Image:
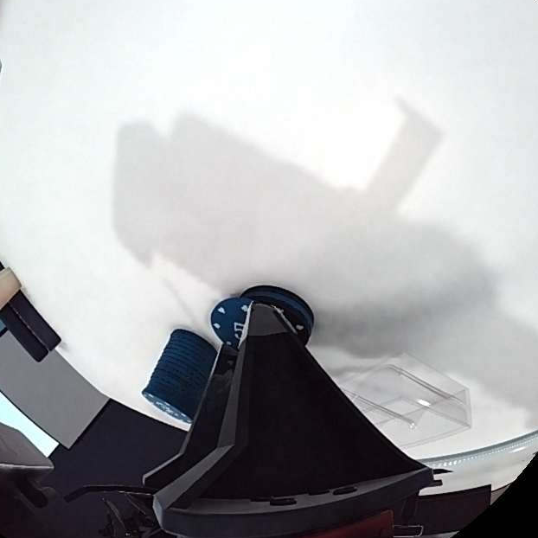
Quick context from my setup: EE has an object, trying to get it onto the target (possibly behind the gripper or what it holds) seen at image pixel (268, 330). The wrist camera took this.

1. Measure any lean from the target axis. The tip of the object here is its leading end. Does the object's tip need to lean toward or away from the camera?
It needs to lean toward the camera.
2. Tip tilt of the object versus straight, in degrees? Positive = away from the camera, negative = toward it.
+3°
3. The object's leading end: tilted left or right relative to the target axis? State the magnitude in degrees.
1° right
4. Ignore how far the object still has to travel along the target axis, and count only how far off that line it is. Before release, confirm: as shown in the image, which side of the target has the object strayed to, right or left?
Left
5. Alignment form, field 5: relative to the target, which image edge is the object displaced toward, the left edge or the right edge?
Left edge
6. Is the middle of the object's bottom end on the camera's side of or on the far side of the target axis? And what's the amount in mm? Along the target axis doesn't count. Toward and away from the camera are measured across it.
0.9 mm to the camera's side
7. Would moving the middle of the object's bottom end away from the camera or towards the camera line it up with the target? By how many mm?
0.9 mm away
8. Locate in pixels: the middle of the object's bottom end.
(251, 329)
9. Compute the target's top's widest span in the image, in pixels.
82
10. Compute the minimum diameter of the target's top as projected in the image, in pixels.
47
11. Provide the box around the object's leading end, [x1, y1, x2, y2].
[213, 297, 292, 355]
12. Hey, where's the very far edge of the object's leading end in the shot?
(242, 349)
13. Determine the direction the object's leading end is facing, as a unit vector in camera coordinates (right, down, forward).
[0.43, -0.44, 0.79]
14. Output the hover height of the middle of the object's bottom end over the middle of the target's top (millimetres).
3.9
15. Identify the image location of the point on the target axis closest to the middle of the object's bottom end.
(265, 336)
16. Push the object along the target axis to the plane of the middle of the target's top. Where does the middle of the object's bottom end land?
(254, 322)
